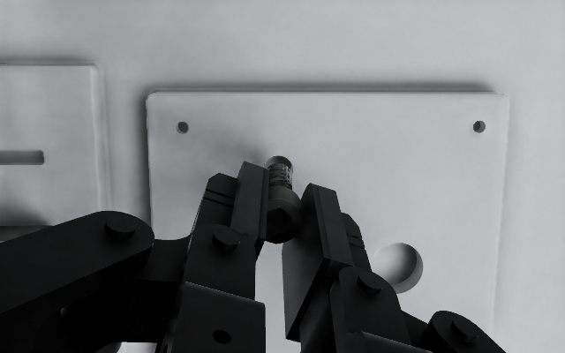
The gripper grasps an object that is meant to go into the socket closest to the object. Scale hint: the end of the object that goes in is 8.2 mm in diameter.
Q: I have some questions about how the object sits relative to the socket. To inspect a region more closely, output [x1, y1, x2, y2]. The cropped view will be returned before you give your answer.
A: [240, 120, 340, 220]
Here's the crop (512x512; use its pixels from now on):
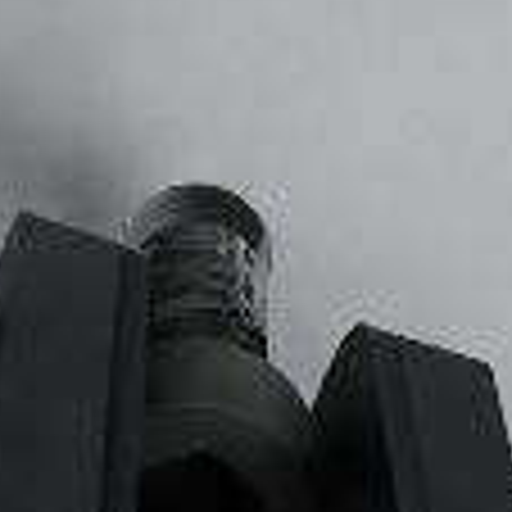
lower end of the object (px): (193, 286)
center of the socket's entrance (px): (194, 257)
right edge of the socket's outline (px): (269, 257)
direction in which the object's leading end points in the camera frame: [0.00, -0.41, 0.91]

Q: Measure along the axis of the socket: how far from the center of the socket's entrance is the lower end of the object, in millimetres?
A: Hard to tell when looking along the axis: probably 0 to 16 mm. A look from the side would settle it.
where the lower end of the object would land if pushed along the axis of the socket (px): (191, 259)

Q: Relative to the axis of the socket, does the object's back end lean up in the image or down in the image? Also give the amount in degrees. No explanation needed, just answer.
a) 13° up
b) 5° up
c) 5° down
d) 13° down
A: d

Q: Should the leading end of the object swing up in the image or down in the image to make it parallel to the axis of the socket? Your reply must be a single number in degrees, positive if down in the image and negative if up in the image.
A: 13
